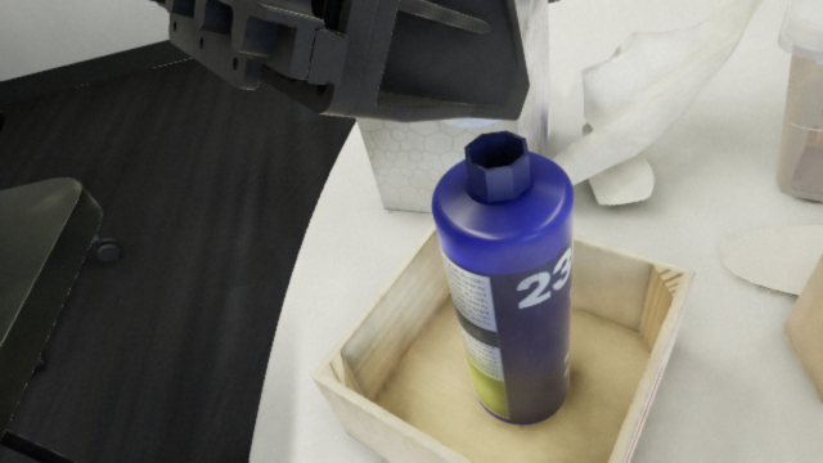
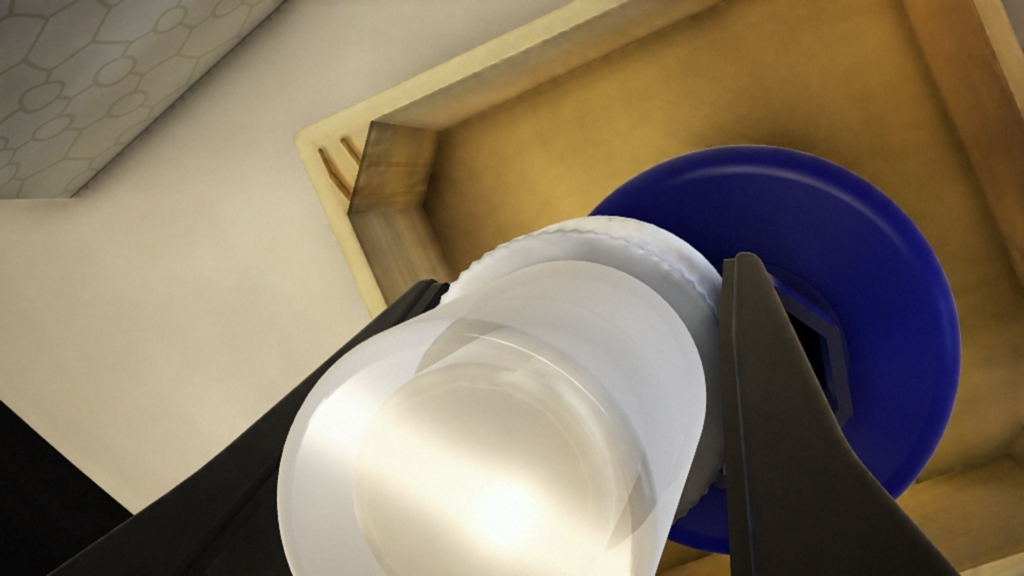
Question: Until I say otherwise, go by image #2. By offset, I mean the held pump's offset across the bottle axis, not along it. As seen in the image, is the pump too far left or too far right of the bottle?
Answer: Too far left
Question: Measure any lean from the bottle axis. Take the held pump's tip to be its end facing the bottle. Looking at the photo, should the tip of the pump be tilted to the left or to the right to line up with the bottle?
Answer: To the left.
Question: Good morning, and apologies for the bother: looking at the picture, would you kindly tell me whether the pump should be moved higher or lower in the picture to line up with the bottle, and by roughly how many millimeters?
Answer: Lower, by 4.1 mm
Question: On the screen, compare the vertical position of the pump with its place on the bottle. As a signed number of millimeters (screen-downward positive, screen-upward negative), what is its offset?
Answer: -4.1 mm
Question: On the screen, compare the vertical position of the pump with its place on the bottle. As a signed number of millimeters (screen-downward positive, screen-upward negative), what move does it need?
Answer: +4.1 mm
